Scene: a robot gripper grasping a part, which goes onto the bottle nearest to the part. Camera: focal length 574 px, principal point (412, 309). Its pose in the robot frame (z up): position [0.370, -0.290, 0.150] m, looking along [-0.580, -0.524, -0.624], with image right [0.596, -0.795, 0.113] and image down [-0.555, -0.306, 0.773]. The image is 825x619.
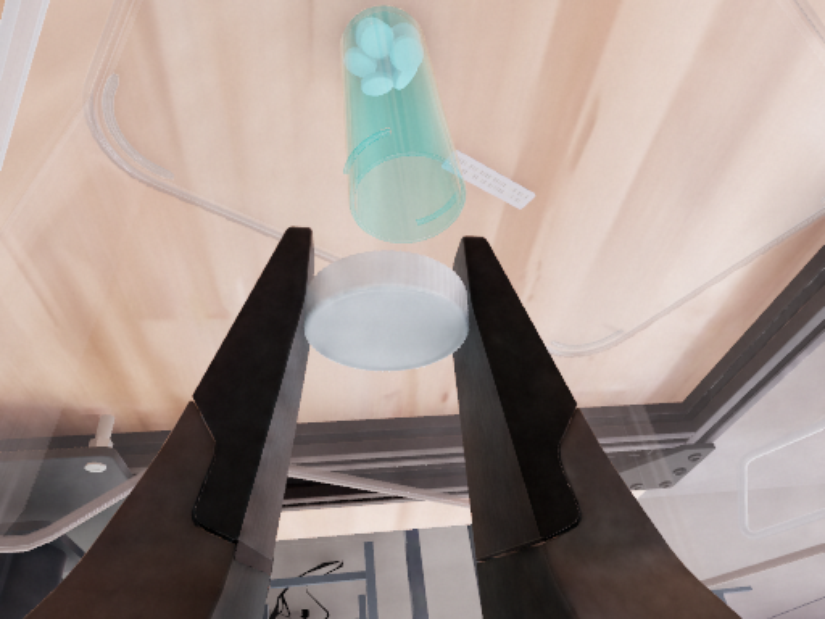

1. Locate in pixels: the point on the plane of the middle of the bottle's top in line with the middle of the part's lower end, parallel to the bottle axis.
(375, 202)
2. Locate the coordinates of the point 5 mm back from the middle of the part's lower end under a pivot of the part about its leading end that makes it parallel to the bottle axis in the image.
(389, 324)
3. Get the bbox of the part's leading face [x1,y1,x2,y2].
[305, 248, 466, 340]
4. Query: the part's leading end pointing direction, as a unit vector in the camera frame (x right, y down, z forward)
[-0.03, -0.83, 0.56]
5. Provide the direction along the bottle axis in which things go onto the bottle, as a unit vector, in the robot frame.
[0.00, 0.00, -1.00]
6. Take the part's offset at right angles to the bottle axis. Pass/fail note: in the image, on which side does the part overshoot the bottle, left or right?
Left
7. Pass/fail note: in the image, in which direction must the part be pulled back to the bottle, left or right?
Right
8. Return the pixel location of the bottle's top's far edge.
(412, 243)
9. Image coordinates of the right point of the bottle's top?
(467, 193)
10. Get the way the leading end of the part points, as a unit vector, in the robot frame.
[0.12, -0.01, -0.99]
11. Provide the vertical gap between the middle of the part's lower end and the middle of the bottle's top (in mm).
24.6 mm
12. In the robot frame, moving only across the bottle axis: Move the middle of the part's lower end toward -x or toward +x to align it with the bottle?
+x
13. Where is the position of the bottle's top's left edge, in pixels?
(349, 209)
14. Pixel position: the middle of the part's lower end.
(386, 300)
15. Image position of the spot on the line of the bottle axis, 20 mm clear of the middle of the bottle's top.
(421, 278)
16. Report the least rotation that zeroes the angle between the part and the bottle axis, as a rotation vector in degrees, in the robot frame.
[1, 7, 0]
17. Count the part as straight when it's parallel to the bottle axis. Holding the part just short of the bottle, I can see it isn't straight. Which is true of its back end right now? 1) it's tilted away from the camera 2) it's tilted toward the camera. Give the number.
1
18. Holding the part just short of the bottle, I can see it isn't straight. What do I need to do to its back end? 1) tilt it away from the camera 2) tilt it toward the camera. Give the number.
2
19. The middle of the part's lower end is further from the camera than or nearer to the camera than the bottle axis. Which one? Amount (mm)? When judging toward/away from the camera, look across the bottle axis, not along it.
Nearer, 1.0 mm
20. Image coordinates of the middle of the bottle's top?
(408, 201)
